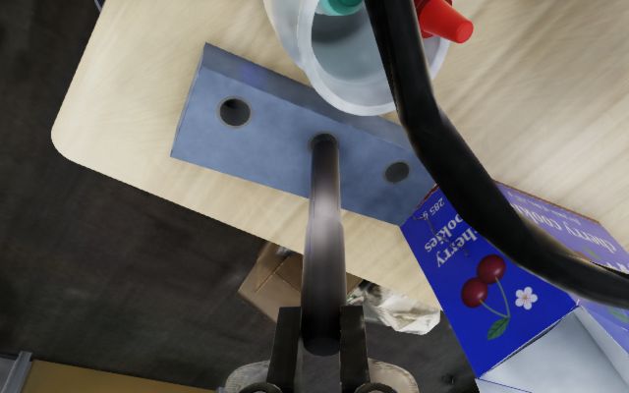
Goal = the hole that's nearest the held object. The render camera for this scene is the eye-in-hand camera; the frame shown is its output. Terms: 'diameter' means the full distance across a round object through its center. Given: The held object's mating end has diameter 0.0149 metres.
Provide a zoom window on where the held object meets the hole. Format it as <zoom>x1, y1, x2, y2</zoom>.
<zoom>290, 100, 420, 230</zoom>
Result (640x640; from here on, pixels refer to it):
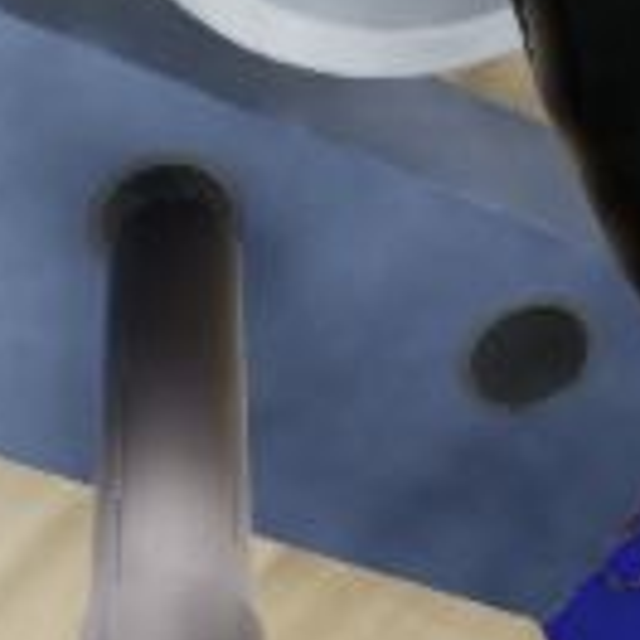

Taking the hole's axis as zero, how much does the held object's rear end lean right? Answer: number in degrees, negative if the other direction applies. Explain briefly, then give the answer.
Leading end at (173, 249)
50 mm back along its center line: (171, 539)
If it were straight, that would be at (262, 539)
The difference has a component of 86.8 px left
At about 10.65 px/mm, that's 86.8 / 10.65 = 8.2 mm
Its rear end leans asin(8.2 / 50) = 9° that way, so its leading end points right
Final answer: -9

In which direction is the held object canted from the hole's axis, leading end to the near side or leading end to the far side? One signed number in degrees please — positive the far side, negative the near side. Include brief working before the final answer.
Leading end at (173, 249)
50 mm back along its center line: (171, 539)
If it were straight, that would be at (262, 539)
The difference has a component of 21.5 px to the near side
At about 7.8 px/mm, that's 21.5 / 7.8 = 2.8 mm
Its rear end leans asin(2.8 / 50) = 3° that way, so its leading end points to the far side
Final answer: 3
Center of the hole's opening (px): (166, 222)
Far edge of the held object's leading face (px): (189, 302)
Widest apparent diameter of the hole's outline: 135 px
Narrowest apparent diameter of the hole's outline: 112 px
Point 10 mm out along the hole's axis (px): (180, 270)
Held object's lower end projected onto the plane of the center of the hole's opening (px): (165, 223)
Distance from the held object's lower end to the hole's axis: 0.2 mm
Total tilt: 10°
